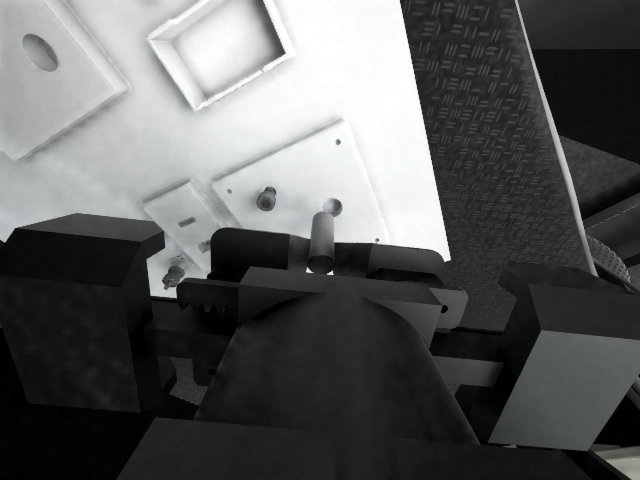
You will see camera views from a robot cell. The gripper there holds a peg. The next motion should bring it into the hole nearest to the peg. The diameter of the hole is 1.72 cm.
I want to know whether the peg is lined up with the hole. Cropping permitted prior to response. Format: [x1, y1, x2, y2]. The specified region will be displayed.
[270, 160, 380, 270]
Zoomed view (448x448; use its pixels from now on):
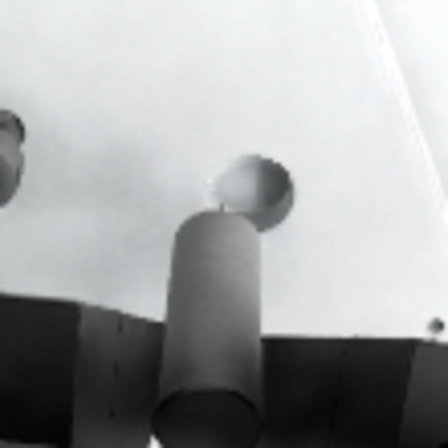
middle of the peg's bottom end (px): [217, 246]
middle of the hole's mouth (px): [250, 196]
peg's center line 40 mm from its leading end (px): [209, 388]
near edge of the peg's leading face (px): [216, 207]
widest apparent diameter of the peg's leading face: 88 px
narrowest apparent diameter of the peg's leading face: 74 px
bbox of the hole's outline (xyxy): [206, 156, 294, 233]
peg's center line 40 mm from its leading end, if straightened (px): [214, 388]
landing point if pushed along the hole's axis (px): [218, 195]
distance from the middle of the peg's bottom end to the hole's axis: 6.3 mm
